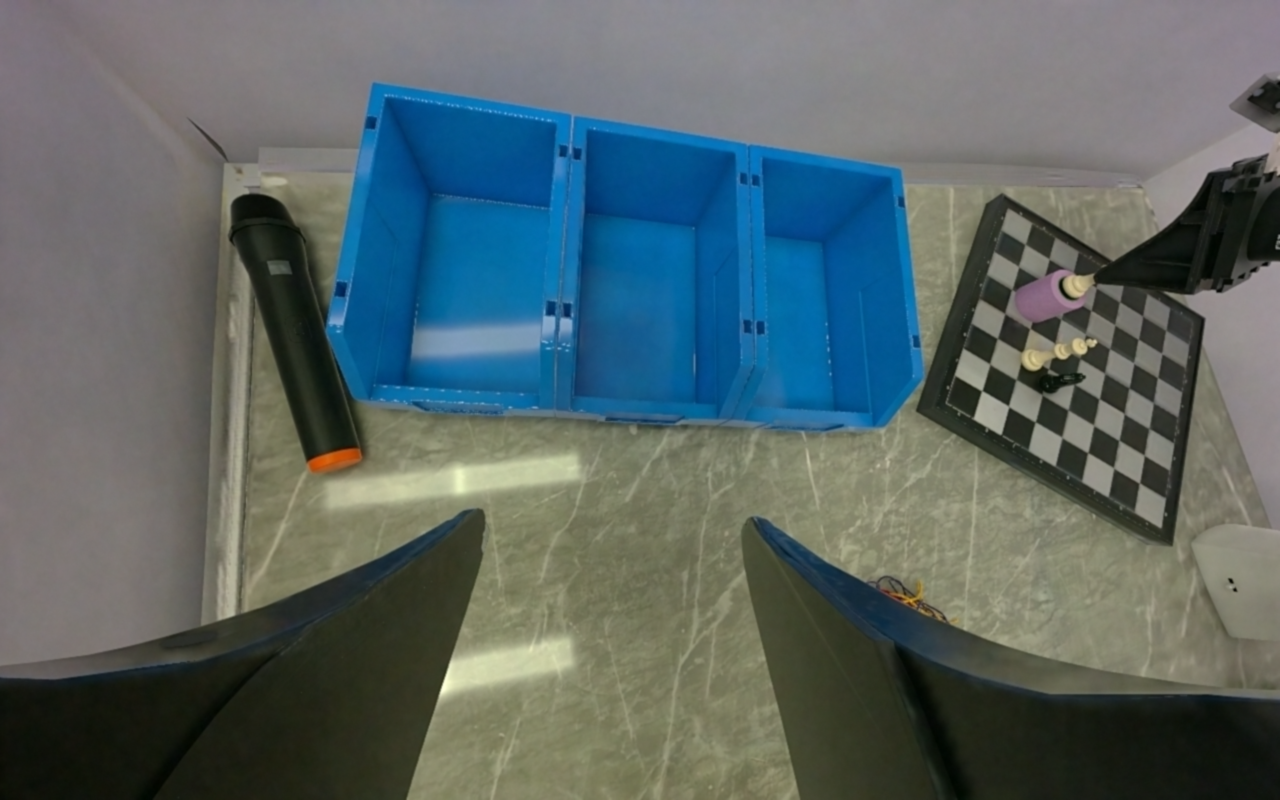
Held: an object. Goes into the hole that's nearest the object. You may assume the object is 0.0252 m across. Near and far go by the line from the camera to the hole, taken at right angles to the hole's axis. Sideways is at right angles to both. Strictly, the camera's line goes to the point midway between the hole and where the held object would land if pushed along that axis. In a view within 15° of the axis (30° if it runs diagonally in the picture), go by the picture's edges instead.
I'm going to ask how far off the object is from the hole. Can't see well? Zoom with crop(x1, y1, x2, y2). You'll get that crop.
crop(1050, 250, 1150, 350)
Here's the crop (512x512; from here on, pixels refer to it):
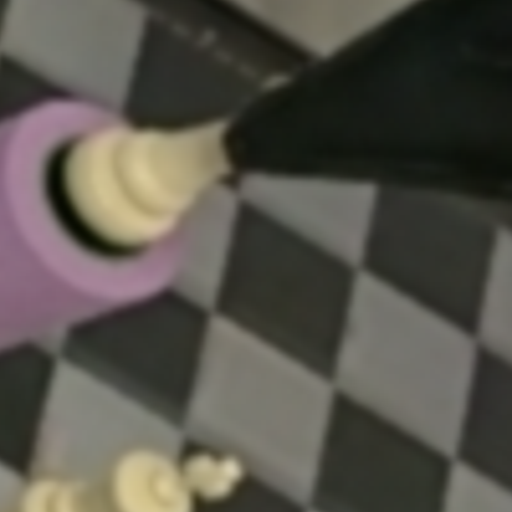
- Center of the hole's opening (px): (98, 198)
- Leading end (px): (110, 191)
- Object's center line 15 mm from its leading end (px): (193, 158)
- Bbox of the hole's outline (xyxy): [44, 140, 151, 257]
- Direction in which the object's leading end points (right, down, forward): [-0.22, 0.22, 0.95]
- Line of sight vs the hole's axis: 58.5°
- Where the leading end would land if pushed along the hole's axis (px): (104, 193)
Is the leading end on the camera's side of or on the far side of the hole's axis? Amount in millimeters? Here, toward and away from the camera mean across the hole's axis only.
Far side, 2.4 mm
